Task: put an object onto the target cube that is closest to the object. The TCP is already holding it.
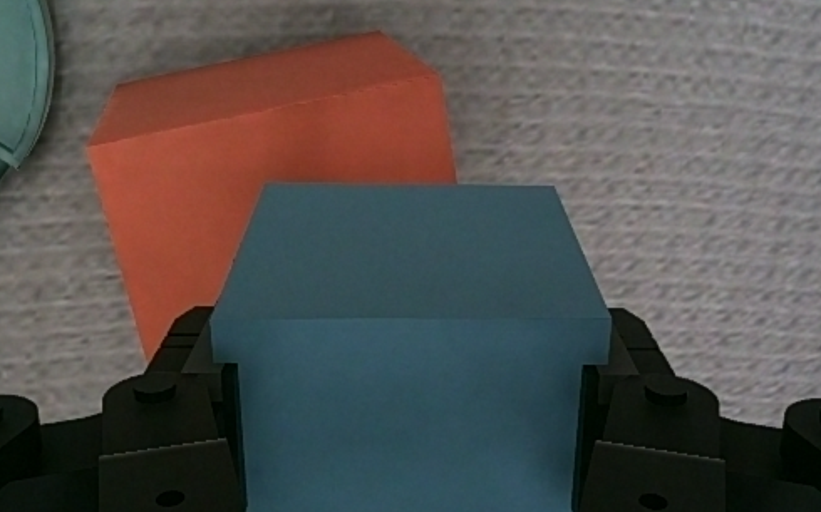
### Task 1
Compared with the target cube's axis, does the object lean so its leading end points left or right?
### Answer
right
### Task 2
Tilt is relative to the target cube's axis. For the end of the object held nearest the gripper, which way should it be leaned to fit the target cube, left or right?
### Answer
right
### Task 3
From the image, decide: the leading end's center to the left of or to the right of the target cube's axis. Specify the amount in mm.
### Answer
16 mm right
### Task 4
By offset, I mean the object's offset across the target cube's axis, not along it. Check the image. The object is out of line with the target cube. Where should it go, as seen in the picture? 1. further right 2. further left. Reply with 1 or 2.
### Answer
2
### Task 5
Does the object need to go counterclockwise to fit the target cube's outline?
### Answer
Yes
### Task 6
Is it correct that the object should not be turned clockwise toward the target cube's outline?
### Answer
Yes
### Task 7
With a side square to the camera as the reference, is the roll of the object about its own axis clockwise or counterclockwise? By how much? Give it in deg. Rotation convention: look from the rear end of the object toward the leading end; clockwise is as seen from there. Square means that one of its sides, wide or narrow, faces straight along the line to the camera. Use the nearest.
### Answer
0°
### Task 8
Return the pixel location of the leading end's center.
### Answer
[408, 314]
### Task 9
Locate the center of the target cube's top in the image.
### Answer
[302, 273]
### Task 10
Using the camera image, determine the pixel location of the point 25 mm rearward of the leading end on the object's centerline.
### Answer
[408, 385]
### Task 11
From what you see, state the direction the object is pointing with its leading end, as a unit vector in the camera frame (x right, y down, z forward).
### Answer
[0.01, -0.38, 0.93]
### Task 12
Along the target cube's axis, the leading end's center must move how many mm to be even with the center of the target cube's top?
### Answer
27 mm
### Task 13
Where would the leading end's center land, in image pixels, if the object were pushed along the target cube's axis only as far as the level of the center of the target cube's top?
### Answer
[382, 264]
